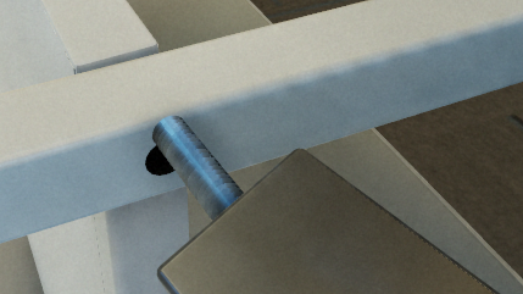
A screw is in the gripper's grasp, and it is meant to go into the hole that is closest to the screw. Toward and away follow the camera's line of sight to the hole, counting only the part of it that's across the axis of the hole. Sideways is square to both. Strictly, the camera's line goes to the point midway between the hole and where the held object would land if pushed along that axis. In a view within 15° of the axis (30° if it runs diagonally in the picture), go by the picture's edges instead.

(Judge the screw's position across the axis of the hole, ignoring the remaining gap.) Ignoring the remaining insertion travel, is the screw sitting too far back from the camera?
No.
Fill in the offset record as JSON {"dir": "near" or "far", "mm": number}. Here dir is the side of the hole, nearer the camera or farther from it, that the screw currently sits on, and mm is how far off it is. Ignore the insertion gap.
{"dir": "near", "mm": 10.1}
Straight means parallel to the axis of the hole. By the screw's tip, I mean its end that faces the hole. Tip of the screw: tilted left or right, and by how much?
Left by 4.3°
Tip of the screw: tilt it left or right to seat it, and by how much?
Right by 4.3°
